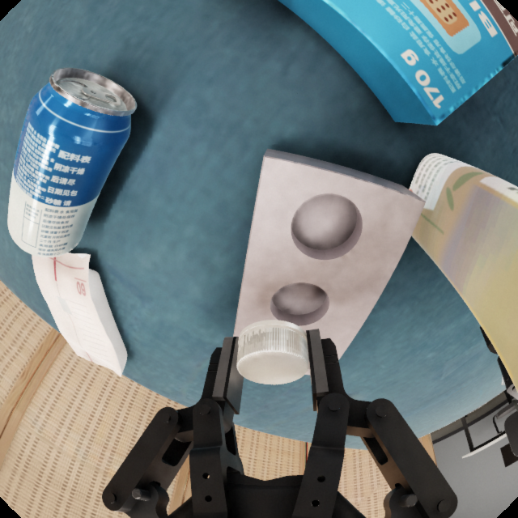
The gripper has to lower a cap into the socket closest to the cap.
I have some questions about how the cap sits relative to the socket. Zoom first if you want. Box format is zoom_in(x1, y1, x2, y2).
zoom_in(220, 240, 380, 400)
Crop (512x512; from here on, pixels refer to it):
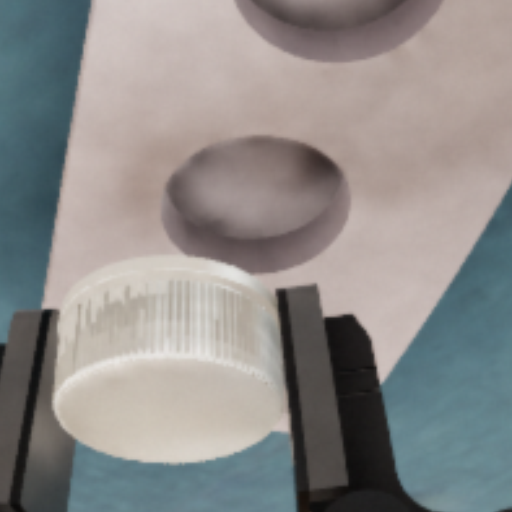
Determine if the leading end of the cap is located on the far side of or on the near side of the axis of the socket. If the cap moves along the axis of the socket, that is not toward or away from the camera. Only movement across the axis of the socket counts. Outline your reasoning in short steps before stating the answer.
Leading end at (170,324), socket at (255,211)
Gap along the axis ≈ 30.4 mm
Pushed straight in, it lands at (177,201)
Its miss has a component of 10.4 px to the near side
Scale that way ≈ 3.72 px/mm
Offset = 10.4 / 3.72 = 2.8 mm
So: Near side
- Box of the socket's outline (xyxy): [160, 135, 350, 274]
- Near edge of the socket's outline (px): (258,135)
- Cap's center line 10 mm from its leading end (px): (169,375)
